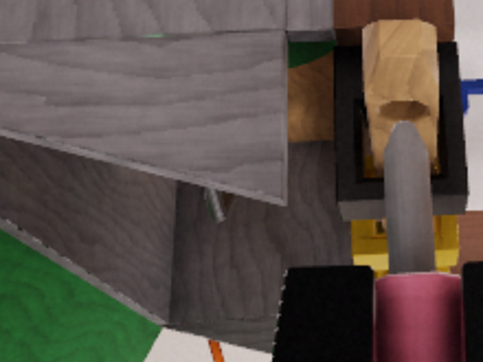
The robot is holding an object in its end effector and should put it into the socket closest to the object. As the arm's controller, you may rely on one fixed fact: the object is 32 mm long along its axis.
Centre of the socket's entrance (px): (402, 111)
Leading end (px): (403, 123)
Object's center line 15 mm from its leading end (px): (411, 249)
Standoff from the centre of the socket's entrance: 0.54 cm
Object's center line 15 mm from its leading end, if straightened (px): (410, 250)
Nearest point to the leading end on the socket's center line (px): (404, 151)
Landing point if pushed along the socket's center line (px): (401, 81)

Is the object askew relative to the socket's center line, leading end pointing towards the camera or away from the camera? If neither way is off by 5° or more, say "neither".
neither

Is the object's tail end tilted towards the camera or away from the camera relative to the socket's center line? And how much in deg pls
1.1° towards

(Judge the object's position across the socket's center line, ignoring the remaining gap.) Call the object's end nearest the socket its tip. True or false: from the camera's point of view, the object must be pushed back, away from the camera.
True

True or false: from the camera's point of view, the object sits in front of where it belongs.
True

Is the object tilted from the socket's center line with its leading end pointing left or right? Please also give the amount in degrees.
0.5° left
